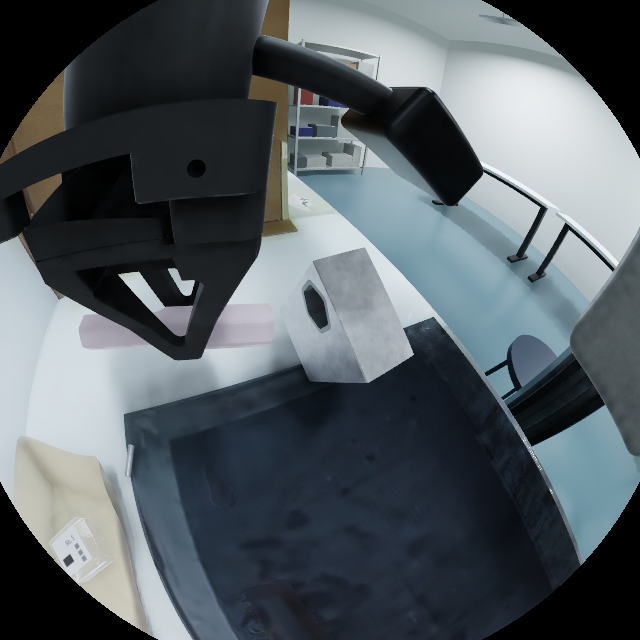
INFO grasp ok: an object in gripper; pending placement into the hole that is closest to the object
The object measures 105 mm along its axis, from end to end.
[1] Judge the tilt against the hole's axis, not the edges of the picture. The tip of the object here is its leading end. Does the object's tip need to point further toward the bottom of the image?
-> No
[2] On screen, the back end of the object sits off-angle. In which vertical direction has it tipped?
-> Up
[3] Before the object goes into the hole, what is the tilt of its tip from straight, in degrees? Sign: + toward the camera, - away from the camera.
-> +2.4°
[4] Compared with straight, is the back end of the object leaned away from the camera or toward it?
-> Away from the camera
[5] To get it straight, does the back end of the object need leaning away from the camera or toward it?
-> Toward the camera
